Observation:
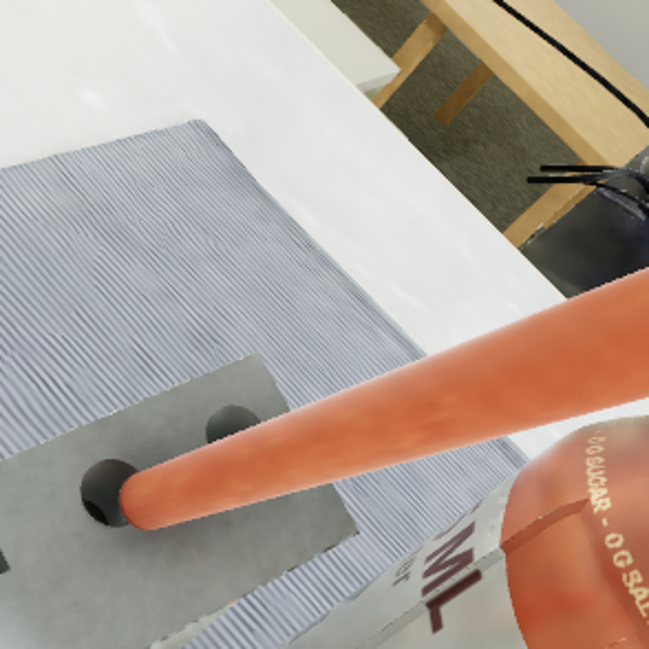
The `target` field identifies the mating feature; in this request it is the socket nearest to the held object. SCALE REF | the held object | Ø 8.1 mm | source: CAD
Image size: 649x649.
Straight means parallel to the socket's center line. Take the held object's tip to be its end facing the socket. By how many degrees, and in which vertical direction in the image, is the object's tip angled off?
8° up

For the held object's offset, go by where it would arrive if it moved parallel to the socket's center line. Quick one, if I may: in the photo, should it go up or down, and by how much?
Up, 1 mm

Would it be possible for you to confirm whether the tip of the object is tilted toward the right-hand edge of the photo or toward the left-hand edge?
It is tilted toward the left-hand edge.

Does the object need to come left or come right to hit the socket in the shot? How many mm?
Left, 4 mm

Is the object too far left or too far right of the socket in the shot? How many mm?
Right, 4 mm
